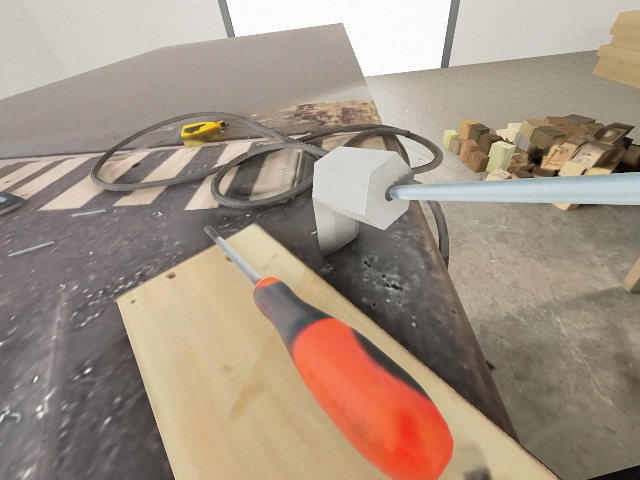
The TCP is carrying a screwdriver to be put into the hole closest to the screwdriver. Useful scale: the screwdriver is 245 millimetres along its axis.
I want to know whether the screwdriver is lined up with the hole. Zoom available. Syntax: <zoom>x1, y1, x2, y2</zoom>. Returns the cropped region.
<zoom>370, 130, 470, 230</zoom>
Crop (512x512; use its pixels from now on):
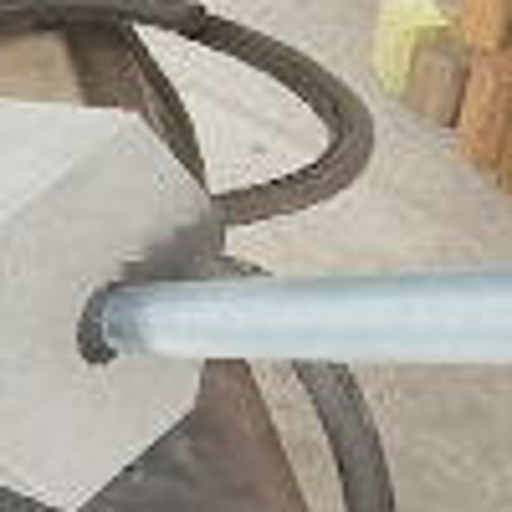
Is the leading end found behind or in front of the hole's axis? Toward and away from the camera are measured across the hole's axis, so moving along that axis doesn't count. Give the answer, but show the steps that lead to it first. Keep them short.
Leading end at (122, 321), hole at (106, 323)
Gap along the axis ≈ 3.3 mm
Pushed straight in, it lands at (96, 315)
Its miss has a component of 12.3 px toward the viewer
Scale that way ≈ 6.3 px/mm
Offset = 12.3 / 6.3 = 2.0 mm
Final answer: in front
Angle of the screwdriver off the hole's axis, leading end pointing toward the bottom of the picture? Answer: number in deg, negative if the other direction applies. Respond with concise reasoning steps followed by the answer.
Leading end at (122, 321)
30 mm back along its center line: (376, 312)
If it were straight, that would be at (410, 391)
The difference has a component of 67.9 px toward the top of the picture
At about 12.88 px/mm, that's 67.9 / 12.88 = 5.3 mm
Its tail end leans asin(5.3 / 30) = 10° that way, so its leading end points toward the bottom of the picture
Final answer: +10
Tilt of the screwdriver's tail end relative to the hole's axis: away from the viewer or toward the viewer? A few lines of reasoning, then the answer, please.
If it were straight, the screwdriver would be seen about 53° from end-on
It's seen about 40° from end-on
Its tail end leans 53 - 40 = 13° toward the viewer, so its leading end points away from the viewer
Final answer: toward
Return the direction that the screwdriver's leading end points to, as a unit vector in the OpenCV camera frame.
[-0.42, -0.13, 0.90]
